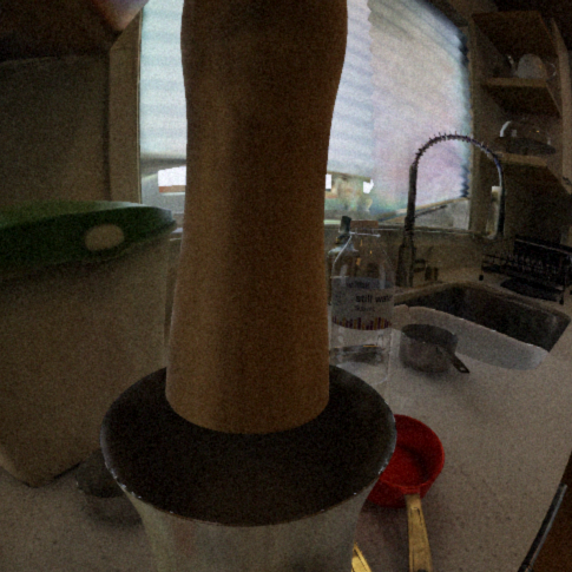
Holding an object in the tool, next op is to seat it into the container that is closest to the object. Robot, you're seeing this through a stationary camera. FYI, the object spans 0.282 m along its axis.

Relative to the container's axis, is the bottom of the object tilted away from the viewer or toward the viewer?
toward
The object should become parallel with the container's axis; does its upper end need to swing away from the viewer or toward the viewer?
toward
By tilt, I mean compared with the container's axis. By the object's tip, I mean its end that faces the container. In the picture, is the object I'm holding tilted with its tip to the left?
Yes
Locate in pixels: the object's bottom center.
[247, 394]
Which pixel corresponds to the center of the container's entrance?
[247, 412]
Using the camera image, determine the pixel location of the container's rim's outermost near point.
[251, 526]
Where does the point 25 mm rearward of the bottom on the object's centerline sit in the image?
[250, 300]
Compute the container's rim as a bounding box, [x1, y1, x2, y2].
[102, 354, 392, 523]
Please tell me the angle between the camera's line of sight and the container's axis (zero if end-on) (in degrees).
57
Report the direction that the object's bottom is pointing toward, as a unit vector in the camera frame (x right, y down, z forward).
[-0.04, 0.91, 0.41]
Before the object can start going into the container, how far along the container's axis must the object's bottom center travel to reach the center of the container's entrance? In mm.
6 mm
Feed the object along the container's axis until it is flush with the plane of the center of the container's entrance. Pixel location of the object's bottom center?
[247, 412]
